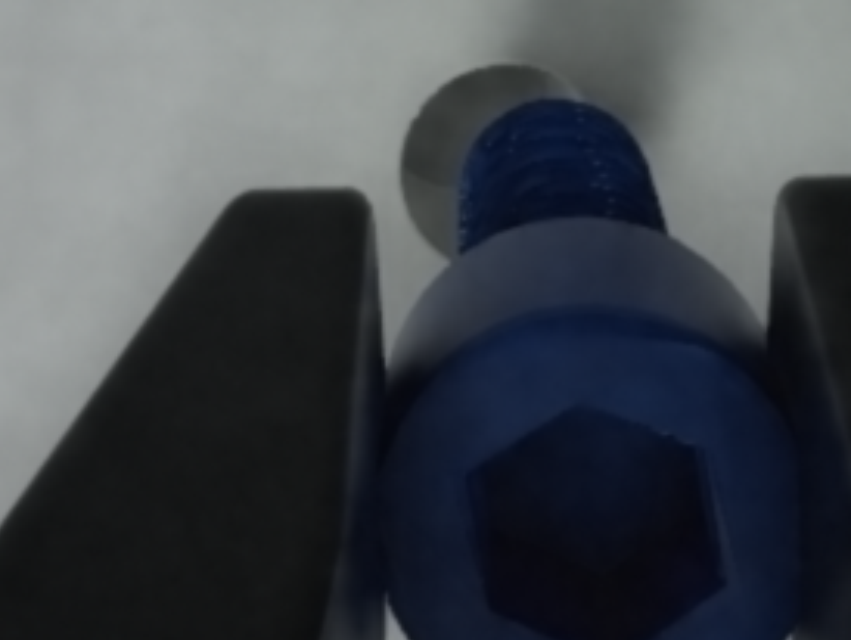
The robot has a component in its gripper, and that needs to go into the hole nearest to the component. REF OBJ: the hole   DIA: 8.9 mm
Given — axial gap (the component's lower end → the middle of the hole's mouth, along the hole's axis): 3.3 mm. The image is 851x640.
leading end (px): [555, 189]
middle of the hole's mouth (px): [504, 168]
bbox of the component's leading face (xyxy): [459, 94, 651, 283]
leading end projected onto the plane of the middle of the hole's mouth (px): [541, 169]
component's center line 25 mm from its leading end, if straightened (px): [705, 406]

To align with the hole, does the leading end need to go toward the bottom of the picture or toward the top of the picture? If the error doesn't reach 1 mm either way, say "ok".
ok

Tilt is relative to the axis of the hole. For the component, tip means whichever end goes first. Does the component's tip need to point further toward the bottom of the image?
Yes

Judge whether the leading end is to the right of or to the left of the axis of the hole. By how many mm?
right, 2 mm

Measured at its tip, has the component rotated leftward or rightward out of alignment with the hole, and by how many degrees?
Rightward, 8°

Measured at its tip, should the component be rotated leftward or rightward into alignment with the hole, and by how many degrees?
Leftward, 8°
